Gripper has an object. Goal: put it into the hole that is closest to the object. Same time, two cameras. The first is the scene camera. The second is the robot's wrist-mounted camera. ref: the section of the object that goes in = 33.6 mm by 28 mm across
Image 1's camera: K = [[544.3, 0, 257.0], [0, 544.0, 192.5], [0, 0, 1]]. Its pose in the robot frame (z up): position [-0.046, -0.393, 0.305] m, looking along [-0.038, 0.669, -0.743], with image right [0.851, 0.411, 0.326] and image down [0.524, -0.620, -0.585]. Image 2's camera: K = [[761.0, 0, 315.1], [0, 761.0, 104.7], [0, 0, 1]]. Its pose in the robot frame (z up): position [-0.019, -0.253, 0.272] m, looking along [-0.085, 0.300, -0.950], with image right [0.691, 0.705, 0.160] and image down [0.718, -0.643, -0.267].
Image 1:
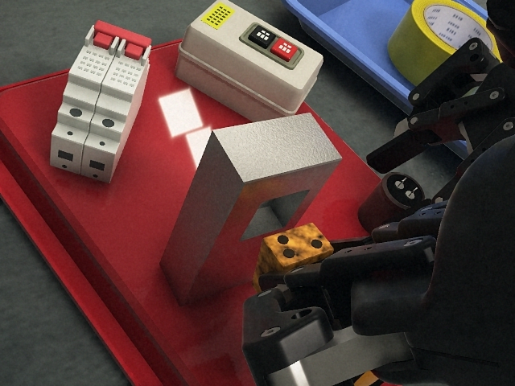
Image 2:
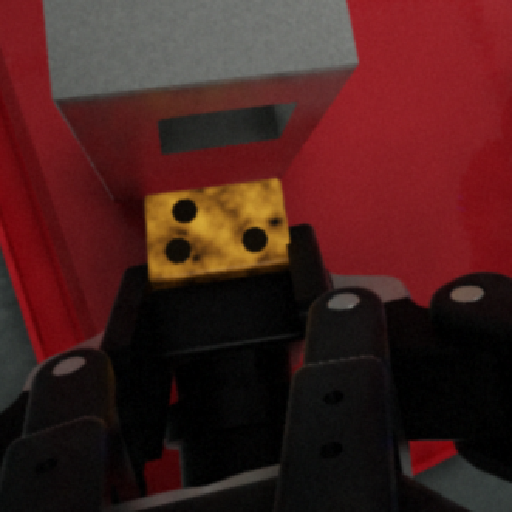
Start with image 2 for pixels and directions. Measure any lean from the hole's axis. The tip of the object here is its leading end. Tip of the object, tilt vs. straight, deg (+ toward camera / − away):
-14.0°

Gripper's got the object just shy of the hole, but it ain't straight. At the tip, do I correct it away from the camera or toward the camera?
Toward

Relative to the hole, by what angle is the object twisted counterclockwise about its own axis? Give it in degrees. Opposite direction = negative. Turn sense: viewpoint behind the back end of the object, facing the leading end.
3.3

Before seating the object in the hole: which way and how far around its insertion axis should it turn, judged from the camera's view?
clockwise 3.3°

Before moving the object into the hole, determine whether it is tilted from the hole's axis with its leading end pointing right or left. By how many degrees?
1.3° right

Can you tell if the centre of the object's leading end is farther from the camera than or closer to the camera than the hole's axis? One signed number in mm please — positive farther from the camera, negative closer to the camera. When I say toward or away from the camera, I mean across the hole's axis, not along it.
5

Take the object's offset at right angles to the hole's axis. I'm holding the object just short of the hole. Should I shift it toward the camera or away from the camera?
I should shift it toward the camera.
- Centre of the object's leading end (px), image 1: (281, 253)
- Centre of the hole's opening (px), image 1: (274, 215)
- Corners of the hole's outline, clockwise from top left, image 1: (261, 201), (311, 188), (284, 227), (238, 241)
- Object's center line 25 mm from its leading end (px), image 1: (310, 292)
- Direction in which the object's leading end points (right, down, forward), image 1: [-0.50, -0.63, 0.59]
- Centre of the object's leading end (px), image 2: (216, 213)
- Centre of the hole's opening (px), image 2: (224, 130)
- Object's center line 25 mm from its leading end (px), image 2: (229, 326)
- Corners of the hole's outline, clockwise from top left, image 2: (156, 119), (298, 101), (279, 138), (161, 155)
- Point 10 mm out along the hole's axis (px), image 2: (231, 173)
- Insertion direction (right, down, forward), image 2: [-0.17, -0.96, 0.24]
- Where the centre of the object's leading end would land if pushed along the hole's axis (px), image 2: (205, 138)
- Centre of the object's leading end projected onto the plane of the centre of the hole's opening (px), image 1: (263, 223)
